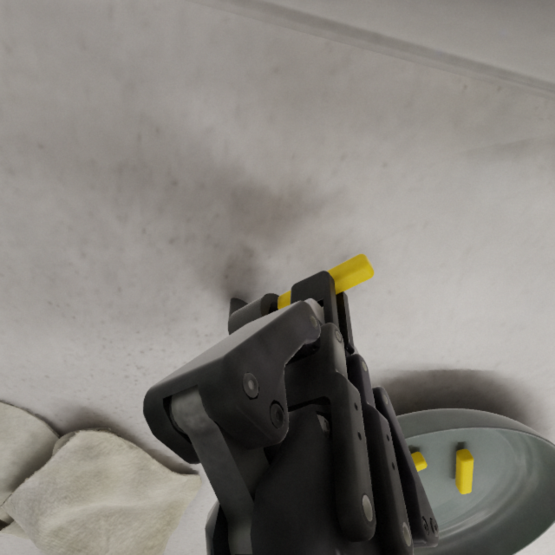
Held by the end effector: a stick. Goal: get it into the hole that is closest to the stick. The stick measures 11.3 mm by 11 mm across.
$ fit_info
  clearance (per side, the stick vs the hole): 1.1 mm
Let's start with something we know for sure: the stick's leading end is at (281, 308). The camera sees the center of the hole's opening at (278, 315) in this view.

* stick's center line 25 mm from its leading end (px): (321, 288)
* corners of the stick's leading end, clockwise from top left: (276, 296), (286, 308), (286, 320), (275, 308)
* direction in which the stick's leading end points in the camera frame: [-0.82, 0.45, 0.36]
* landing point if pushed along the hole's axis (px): (278, 309)
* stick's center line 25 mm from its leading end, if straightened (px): (316, 290)
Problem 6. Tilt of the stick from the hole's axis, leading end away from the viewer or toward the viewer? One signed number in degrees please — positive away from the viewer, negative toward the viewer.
-14.1
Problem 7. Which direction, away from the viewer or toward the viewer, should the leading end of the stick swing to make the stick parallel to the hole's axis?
away
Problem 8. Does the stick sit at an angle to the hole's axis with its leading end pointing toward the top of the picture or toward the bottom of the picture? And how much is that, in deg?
0.2° down
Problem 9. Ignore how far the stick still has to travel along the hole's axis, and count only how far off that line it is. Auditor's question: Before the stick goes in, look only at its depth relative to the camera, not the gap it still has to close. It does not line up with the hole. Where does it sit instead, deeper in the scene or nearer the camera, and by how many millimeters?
Deeper in the scene, 2.5 mm
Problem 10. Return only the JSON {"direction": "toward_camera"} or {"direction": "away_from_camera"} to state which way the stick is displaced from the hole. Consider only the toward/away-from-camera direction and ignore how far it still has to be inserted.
{"direction": "away_from_camera"}
